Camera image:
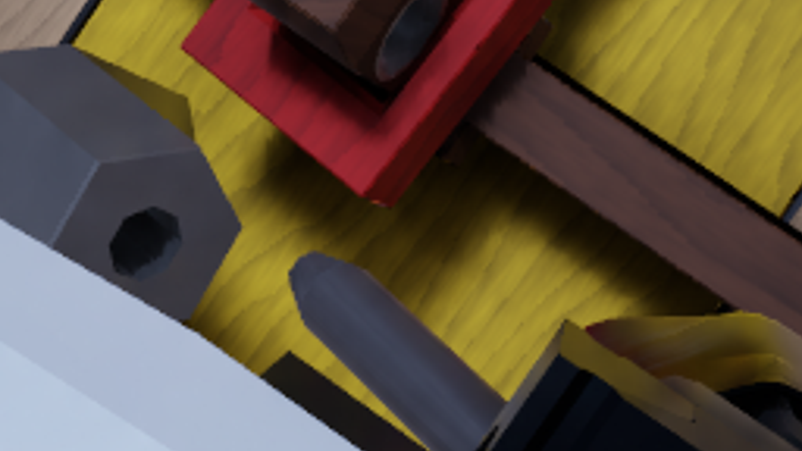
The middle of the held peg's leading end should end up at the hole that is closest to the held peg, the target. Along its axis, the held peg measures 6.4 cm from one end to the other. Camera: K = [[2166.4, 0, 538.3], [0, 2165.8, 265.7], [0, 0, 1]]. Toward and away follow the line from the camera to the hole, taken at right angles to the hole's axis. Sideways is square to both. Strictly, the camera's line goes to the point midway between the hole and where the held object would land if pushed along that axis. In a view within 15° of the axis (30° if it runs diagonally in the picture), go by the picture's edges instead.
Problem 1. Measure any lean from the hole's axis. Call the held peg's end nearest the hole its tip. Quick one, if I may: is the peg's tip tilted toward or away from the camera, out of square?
Toward
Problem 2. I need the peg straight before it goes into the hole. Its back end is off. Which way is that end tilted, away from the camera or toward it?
Away from the camera.
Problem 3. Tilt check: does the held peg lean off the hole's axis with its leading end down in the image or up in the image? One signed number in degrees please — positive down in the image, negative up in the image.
-4
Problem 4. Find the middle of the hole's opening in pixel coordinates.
(146, 244)
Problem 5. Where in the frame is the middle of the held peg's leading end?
(305, 269)
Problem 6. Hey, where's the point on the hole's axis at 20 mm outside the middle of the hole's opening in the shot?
(244, 330)
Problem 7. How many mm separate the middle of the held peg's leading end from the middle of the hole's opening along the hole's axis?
24.9 mm
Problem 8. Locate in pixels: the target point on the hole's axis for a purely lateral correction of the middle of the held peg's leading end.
(270, 352)
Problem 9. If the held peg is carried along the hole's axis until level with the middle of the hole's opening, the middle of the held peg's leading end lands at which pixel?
(178, 166)
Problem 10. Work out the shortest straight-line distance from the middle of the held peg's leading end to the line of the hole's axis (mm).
8.7
